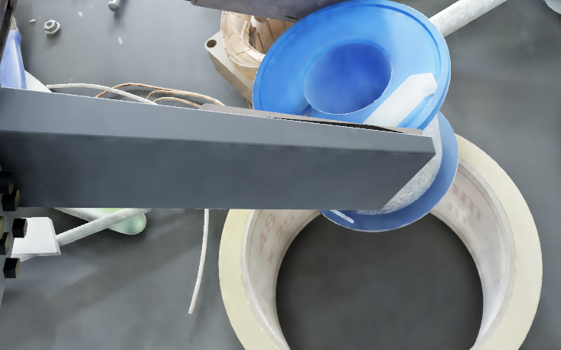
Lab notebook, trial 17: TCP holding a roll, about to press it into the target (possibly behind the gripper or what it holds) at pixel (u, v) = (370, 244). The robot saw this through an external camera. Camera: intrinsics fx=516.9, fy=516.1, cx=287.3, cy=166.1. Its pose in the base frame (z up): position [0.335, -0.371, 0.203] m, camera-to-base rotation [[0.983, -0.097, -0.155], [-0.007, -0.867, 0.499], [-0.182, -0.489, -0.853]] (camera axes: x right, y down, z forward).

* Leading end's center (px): (376, 158)
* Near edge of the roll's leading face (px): (383, 231)
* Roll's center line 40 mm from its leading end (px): (348, 84)
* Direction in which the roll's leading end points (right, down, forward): [0.32, 0.46, 0.83]
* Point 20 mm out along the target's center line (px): (367, 218)
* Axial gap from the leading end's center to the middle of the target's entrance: 8.1 mm
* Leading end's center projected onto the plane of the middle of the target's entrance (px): (377, 171)

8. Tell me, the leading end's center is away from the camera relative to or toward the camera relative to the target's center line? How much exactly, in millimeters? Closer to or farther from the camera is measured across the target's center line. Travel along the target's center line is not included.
Away, 25.5 mm

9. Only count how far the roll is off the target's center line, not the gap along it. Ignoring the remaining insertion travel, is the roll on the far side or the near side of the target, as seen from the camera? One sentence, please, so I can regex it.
It is on the far side.

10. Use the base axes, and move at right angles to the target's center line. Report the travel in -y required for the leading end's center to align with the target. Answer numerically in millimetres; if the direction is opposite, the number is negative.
25.4

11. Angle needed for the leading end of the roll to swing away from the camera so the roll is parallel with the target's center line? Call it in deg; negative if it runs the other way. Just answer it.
-1

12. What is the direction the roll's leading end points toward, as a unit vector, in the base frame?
[0.14, 0.01, -0.99]

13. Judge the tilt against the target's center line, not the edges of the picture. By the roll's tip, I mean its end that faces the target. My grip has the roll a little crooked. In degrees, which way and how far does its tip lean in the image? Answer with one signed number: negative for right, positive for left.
-8°

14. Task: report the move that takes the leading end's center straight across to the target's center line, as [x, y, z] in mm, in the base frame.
[-4.3, -25.4, 0.0]

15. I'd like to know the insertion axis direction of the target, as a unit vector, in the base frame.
[0.00, 0.00, -1.00]
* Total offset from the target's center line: 25.8 mm
